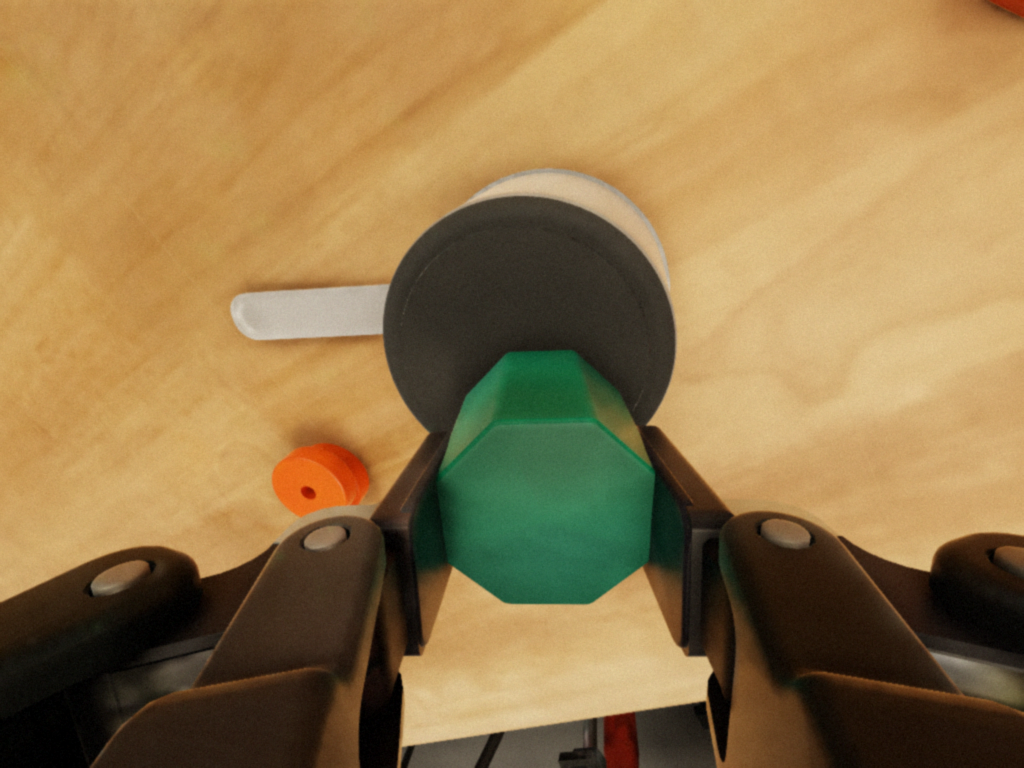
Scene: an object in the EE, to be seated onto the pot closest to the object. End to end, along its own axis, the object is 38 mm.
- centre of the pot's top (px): (518, 360)
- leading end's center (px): (541, 422)
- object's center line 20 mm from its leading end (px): (543, 465)
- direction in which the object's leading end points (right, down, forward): [0.05, -0.35, 0.93]
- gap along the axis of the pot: 3.8 mm
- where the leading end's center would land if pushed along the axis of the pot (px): (543, 415)
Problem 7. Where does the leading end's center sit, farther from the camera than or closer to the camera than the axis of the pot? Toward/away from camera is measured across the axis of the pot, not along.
farther
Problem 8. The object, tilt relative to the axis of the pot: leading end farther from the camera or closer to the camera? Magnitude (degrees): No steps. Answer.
6° farther
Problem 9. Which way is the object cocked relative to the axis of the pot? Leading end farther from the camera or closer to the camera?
farther
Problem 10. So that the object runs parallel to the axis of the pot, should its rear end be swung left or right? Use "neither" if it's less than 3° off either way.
left
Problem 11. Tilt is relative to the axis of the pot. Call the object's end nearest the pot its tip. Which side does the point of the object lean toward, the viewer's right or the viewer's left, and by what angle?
The viewer's left, 6°
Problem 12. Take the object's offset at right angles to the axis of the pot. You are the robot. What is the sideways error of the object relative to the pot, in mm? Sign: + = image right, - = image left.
+10.0 mm
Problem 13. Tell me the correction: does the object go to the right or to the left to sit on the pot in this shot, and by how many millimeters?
To the left, 10.0 millimeters
